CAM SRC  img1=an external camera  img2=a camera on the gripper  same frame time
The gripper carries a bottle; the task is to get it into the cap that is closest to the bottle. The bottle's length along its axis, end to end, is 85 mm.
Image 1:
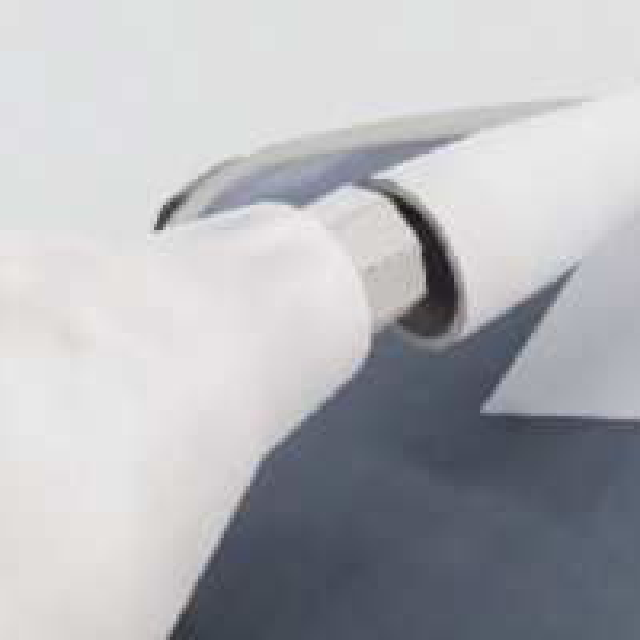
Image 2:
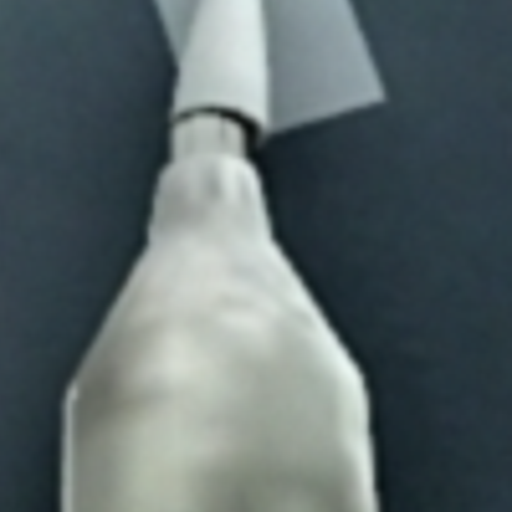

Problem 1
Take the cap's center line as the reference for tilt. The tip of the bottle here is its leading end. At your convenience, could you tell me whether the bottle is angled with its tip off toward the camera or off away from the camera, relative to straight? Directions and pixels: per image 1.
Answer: Away
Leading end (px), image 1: (375, 251)
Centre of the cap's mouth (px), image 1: (404, 265)
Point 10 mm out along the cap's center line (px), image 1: (313, 311)
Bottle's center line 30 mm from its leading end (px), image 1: (105, 401)
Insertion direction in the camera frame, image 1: [0.70, -0.47, 0.53]
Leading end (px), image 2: (207, 134)
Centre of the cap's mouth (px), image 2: (218, 132)
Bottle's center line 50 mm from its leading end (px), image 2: (216, 421)
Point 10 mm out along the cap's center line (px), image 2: (213, 185)
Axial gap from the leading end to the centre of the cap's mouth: 1.5 mm
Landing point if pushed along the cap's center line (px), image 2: (207, 126)
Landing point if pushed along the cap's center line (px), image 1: (388, 244)
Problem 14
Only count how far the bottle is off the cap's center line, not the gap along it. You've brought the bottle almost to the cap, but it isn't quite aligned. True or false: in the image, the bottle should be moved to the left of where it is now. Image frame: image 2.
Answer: False
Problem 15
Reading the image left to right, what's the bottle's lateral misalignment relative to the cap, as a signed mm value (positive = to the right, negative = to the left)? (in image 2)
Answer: -1.8 mm
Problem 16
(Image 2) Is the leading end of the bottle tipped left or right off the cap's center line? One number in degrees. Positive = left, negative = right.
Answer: 6
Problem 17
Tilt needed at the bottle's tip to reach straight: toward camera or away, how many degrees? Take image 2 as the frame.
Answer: Toward, 2°
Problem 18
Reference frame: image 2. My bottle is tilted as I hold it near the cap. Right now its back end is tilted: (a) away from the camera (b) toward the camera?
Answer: b
